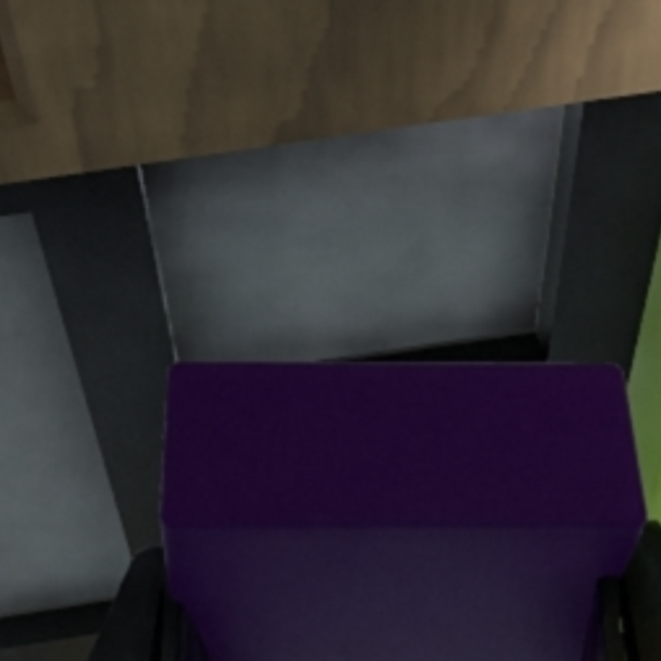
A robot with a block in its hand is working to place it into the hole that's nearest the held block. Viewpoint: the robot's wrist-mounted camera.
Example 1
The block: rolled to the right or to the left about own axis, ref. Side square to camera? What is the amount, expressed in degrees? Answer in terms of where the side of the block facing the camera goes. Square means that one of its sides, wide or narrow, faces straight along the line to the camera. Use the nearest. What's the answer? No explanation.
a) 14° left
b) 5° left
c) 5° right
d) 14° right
c

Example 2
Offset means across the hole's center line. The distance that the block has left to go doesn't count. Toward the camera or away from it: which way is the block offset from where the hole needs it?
Away

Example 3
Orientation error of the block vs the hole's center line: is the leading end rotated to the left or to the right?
Right

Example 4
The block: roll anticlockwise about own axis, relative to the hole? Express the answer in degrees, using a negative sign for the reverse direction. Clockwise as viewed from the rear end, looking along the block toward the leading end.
-4

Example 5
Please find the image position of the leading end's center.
(381, 477)

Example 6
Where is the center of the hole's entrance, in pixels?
(365, 270)

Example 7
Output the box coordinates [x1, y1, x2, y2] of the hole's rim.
[131, 83, 588, 420]

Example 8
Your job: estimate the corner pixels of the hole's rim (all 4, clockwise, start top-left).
(131, 148), (588, 83), (548, 365), (185, 420)

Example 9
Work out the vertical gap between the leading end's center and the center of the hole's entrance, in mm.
16.7

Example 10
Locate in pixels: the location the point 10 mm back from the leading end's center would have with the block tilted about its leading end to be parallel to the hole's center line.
(410, 607)

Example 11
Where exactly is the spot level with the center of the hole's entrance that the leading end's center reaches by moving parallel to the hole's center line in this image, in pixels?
(340, 291)
